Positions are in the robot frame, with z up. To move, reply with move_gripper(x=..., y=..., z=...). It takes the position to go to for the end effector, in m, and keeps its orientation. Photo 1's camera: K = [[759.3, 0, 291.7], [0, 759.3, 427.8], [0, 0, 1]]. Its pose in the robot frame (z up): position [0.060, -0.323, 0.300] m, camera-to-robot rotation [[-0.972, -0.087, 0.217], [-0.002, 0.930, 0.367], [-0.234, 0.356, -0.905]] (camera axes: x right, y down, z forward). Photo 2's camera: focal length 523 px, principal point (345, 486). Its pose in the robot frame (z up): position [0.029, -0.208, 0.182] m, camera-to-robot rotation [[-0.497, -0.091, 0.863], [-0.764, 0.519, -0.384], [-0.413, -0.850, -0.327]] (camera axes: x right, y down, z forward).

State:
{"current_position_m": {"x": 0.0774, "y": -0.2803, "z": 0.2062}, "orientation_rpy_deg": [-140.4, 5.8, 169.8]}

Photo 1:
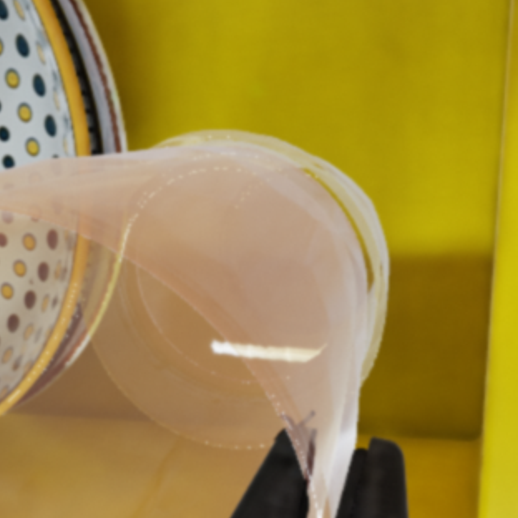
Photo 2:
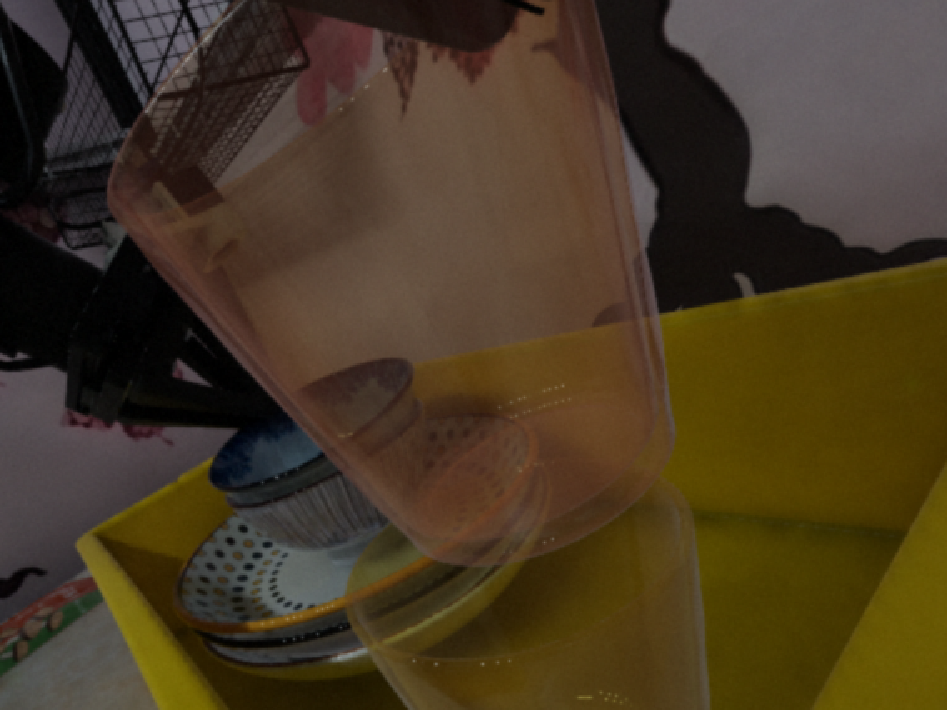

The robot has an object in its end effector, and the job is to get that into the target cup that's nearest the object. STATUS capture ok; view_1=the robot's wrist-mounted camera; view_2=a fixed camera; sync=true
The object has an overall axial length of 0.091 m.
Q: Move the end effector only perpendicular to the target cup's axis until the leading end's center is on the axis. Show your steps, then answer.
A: Now at {"x": 0.0774, "y": -0.2803, "z": 0.2062}
Move by {"x": 0.0090, "y": 0.0084, "z": 0.0000}
x: 0.0774 + 0.0090 = 0.0864
y: -0.2803 + 0.0084 = -0.2719
z: 0.2062 + 0.0000 = 0.2062
So: move_gripper(x=0.0864, y=-0.2719, z=0.2062)
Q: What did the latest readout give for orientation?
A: [-140.4, 5.8, 169.8]
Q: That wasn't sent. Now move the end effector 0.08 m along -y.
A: move_gripper(x=0.0774, y=-0.3603, z=0.2062)
